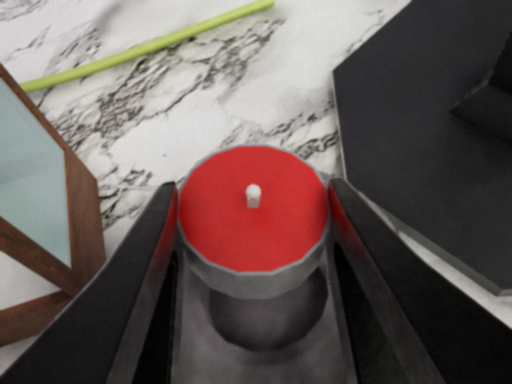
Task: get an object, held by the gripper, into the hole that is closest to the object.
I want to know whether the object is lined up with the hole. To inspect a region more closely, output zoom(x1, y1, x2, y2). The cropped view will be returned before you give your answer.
zoom(100, 84, 400, 384)
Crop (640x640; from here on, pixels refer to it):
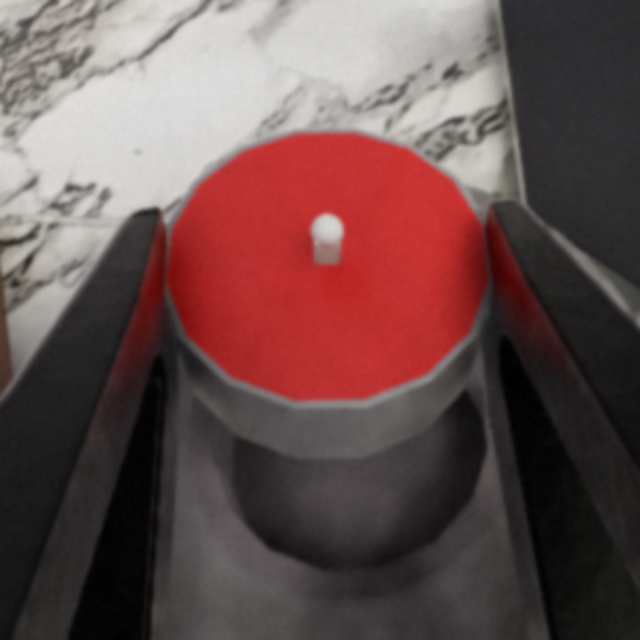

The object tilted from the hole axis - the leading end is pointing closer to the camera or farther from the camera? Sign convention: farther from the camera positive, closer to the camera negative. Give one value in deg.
-1

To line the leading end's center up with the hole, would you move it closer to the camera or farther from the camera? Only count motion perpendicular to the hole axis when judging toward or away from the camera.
closer

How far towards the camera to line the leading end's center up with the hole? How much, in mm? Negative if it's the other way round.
6.3

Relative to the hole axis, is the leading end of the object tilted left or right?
left

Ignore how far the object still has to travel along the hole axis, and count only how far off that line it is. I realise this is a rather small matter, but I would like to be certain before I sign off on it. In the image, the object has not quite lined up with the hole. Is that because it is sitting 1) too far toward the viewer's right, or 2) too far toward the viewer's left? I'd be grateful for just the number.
1

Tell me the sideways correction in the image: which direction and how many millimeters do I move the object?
Left, 2.2 mm
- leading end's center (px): (328, 314)
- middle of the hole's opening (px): (348, 424)
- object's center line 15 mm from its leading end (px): (327, 248)
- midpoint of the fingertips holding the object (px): (324, 244)
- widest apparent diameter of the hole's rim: 280 px
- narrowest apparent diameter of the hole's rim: 263 px
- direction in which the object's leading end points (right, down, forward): [0.00, 0.57, 0.82]
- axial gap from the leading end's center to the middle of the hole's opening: 22.0 mm
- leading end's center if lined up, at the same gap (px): (326, 363)
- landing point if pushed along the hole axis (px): (349, 381)
